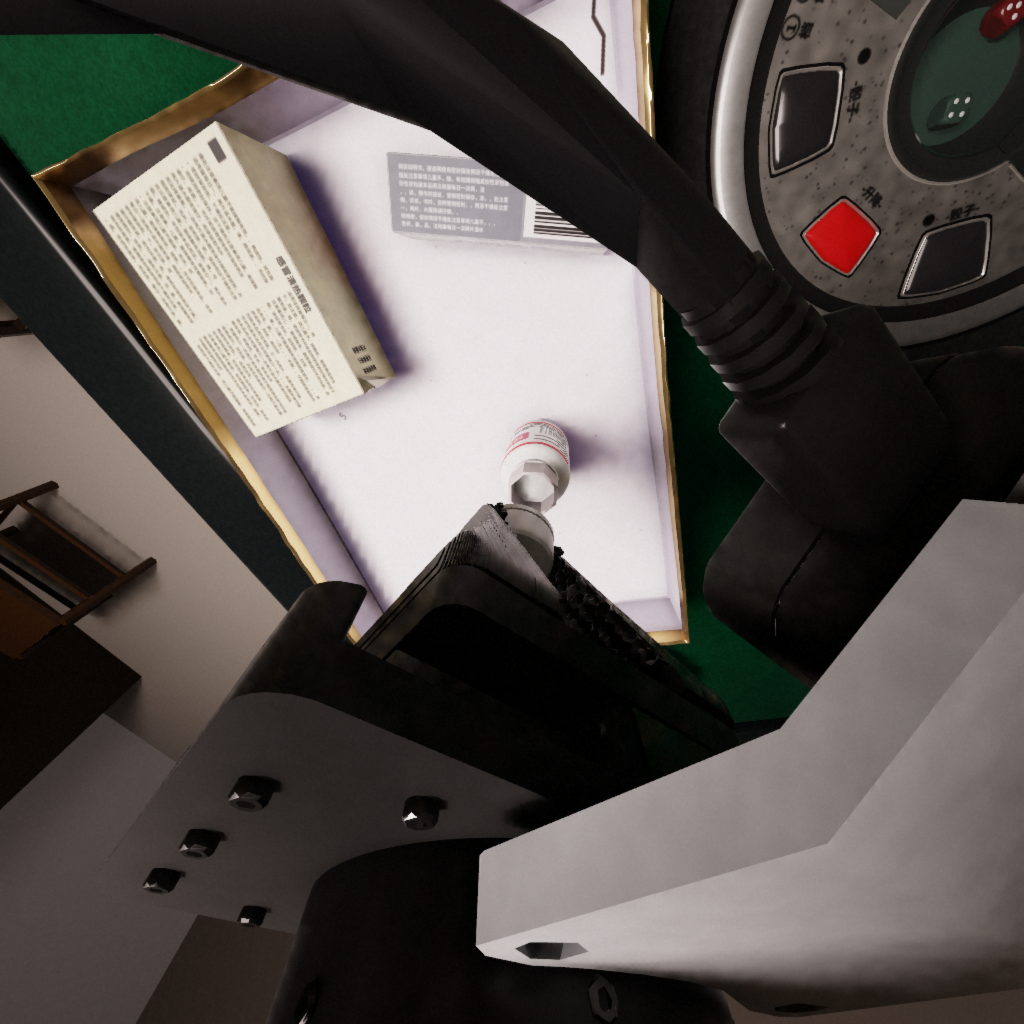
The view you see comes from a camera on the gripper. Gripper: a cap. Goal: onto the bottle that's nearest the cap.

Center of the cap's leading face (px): (514, 535)
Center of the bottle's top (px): (532, 494)
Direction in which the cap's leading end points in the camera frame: [0.08, -0.58, 0.81]
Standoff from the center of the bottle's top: 38.0 mm
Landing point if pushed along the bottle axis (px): (522, 489)
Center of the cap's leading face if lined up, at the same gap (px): (526, 541)
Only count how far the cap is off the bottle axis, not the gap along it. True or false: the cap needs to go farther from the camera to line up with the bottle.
True
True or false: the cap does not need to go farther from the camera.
False
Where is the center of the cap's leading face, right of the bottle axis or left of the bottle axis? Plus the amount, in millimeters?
Left, 5.0 mm
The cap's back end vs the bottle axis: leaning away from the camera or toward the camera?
Away
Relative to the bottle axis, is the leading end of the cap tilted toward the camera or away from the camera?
Toward
